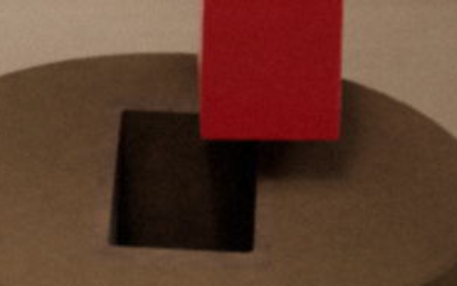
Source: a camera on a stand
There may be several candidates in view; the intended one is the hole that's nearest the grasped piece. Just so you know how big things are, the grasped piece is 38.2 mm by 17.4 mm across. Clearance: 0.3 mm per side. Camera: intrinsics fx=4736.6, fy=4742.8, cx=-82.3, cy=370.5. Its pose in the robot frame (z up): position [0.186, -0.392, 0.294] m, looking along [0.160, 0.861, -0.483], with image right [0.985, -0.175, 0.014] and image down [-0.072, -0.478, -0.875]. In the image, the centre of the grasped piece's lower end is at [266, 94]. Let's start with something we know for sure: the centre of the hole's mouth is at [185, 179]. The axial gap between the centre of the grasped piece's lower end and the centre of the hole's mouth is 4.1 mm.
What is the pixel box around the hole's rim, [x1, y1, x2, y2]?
[107, 109, 260, 253]
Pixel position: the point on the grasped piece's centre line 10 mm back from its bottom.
[267, 20]
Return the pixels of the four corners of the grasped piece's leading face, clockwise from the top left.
[196, 49], [327, 50], [339, 141], [200, 140]
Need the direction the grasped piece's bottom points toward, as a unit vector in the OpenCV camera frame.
[0.00, 0.93, 0.36]
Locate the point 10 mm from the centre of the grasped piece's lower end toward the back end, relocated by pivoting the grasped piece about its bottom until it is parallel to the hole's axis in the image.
[269, 23]
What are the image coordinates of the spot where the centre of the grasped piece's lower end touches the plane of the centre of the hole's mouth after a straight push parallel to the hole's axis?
[264, 123]
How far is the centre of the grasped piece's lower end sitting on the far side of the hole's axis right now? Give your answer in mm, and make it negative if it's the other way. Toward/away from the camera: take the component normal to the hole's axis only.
+17.3
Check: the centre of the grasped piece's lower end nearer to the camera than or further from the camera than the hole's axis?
further
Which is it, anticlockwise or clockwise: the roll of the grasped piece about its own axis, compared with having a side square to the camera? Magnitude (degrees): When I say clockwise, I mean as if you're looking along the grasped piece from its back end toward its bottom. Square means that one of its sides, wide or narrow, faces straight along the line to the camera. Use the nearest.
anticlockwise, 2°
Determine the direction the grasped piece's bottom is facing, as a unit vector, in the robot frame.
[0.00, -0.13, -0.99]
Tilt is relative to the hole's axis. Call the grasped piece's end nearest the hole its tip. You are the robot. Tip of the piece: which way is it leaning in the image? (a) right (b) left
a
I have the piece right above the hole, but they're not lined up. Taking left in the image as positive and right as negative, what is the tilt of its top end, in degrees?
2°
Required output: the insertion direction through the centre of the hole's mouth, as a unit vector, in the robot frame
[0.00, 0.00, -1.00]
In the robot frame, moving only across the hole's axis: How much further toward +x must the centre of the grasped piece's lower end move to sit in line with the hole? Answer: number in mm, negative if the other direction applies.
-13.8
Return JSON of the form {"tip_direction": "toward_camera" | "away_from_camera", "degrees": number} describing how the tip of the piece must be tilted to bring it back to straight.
{"tip_direction": "away_from_camera", "degrees": 8}
